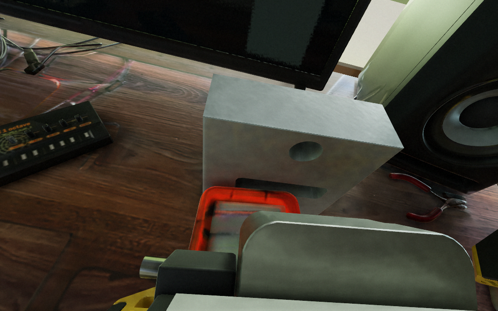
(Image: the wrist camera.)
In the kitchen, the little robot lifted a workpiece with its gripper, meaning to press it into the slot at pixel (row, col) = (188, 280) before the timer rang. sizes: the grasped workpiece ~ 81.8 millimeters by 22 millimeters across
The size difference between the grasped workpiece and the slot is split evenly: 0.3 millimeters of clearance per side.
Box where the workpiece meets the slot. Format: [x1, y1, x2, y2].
[150, 21, 440, 311]
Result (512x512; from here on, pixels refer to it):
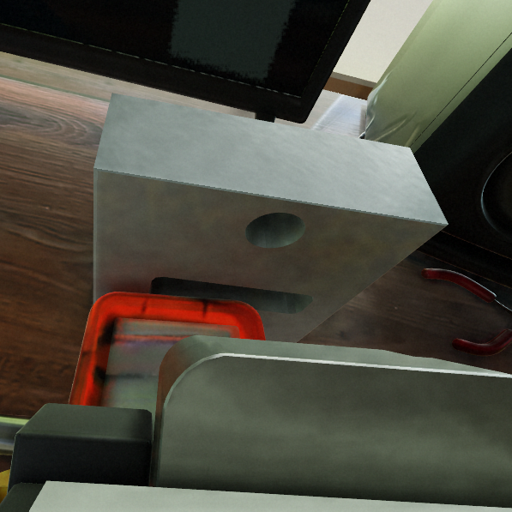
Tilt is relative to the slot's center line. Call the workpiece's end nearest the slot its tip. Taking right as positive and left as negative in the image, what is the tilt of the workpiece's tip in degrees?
-2°
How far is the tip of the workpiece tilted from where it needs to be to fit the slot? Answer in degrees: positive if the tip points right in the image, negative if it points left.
-2°
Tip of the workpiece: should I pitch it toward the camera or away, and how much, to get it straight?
Toward, 11°
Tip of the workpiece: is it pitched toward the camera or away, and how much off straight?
Away, 11°
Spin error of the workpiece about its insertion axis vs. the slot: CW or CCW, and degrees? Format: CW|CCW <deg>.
CCW 6
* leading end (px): (176, 305)
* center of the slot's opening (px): (230, 296)
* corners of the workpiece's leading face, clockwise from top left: (108, 288), (246, 298), (238, 320), (109, 311)
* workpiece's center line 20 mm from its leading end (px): (175, 340)
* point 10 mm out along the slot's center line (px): (231, 315)
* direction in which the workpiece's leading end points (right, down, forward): [0.02, -0.68, 0.73]
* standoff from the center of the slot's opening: 5.0 mm
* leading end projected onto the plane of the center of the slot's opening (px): (176, 296)
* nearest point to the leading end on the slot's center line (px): (231, 305)
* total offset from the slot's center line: 27.4 mm
